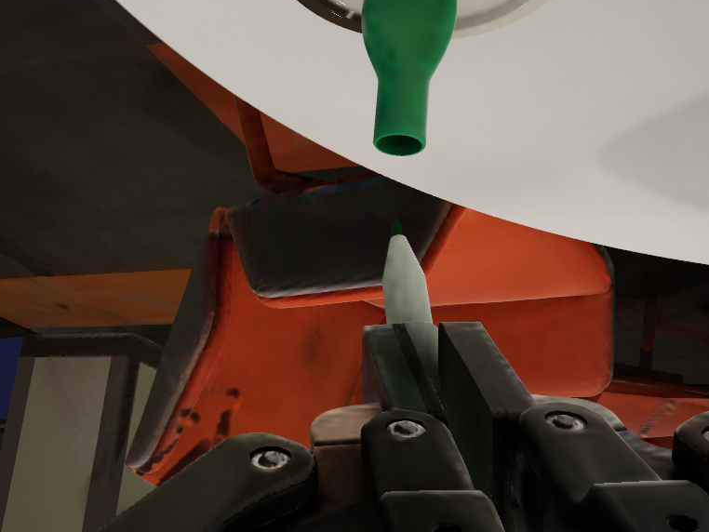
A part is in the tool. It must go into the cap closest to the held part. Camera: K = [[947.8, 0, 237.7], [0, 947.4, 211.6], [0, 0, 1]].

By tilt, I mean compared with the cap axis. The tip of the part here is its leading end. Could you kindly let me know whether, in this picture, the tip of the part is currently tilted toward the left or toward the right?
The tip is tilted toward the left.
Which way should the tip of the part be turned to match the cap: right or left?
Right
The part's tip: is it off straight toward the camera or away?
Away, by 6°.
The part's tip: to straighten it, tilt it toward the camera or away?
Toward, by 6°.
